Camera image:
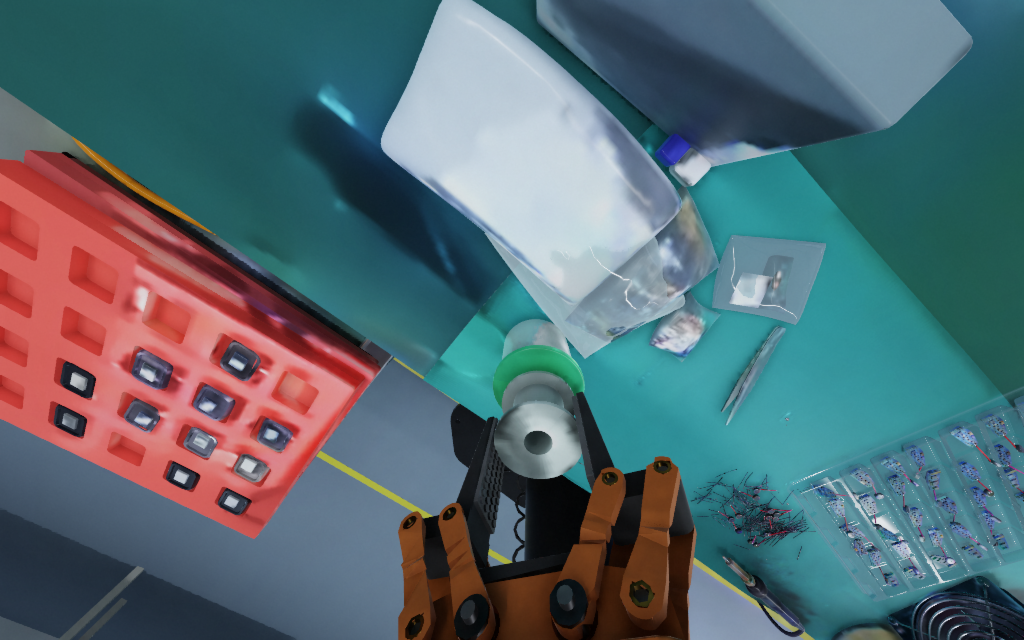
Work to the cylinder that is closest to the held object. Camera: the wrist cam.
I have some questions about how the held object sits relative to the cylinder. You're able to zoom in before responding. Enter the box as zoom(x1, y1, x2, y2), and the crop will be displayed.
zoom(440, 300, 630, 490)
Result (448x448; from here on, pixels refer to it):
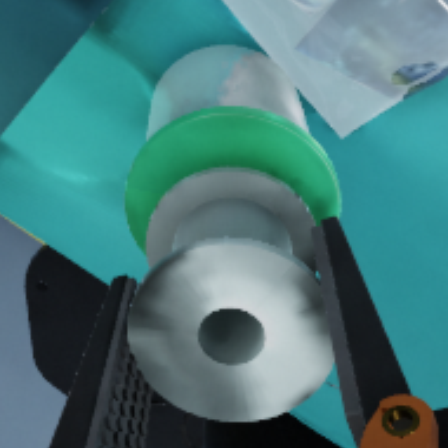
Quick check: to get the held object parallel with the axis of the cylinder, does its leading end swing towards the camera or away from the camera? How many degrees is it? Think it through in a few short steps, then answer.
Leading end at [231, 244]
30 mm back along its center line: [231, 310]
If it were straight, that would be at [234, 320]
The difference has a component of 9.2 px towards the camera
At about 3.15 px/mm, that's 9.2 / 3.15 = 2.9 mm
Its back end leans asin(2.9 / 30) = 6° that way, so its leading end points away from the camera
Final answer: 6 deg towards
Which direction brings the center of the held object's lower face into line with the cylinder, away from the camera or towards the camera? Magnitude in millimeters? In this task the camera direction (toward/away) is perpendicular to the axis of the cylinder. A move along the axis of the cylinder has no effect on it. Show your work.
Leading end at [231, 244], cylinder at [231, 209]
Gap along the axis ≈ 10.0 mm
Pushed straight on, it lands at [231, 223]
Its miss has a component of 14.6 px away from the camera
Scale that way ≈ 2.78 px/mm
Offset = 14.6 / 2.78 = 5.3 mm
Final answer: 5.3 mm towards
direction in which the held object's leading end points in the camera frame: [0.09, -0.28, 0.96]
